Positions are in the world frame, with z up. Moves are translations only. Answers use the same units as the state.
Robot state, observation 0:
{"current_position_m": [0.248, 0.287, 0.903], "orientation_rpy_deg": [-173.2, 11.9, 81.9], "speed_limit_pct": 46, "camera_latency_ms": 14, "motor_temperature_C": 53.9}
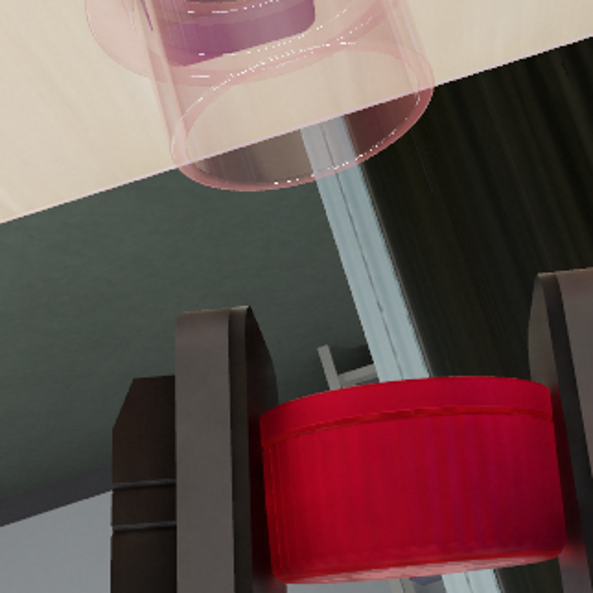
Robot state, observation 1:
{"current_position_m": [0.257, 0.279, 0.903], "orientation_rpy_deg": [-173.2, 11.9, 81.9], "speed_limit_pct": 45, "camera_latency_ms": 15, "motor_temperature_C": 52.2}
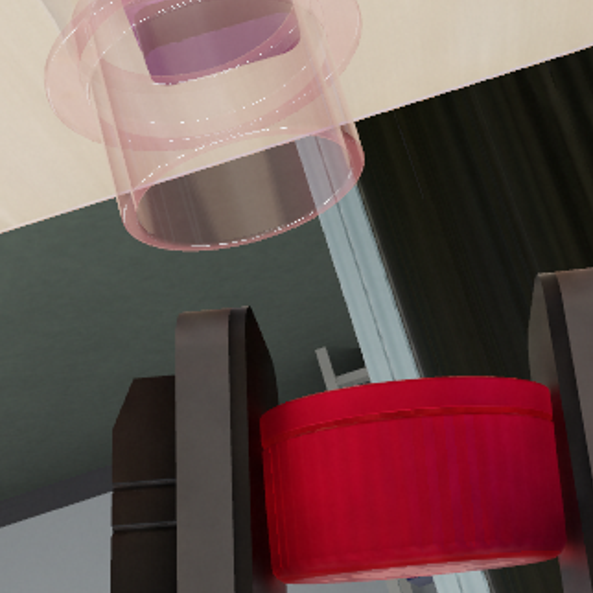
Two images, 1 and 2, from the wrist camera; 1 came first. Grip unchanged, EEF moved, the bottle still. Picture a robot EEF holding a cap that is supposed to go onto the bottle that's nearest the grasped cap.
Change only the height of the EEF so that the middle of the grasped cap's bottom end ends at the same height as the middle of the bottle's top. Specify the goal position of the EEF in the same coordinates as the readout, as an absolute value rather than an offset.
[0.257, 0.279, 0.879]
